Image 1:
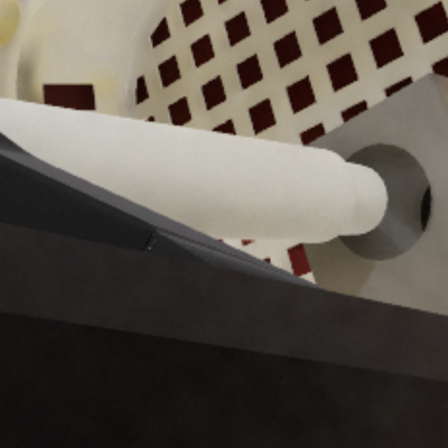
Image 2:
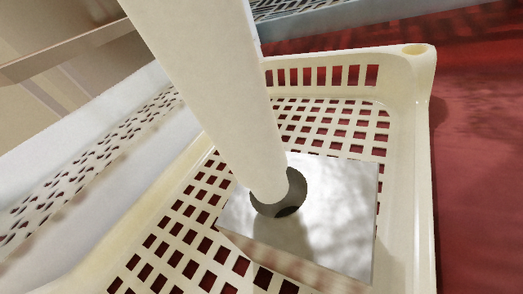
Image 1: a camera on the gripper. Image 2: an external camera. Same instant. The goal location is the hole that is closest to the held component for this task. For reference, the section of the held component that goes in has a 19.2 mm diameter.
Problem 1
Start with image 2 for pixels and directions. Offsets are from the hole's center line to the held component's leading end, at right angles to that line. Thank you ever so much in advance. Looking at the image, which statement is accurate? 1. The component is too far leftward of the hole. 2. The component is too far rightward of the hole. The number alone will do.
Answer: 1
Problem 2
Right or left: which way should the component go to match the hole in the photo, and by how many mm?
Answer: Right, 2 mm
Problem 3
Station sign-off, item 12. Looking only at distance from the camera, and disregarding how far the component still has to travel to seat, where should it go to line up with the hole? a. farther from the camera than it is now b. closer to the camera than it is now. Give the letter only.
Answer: a
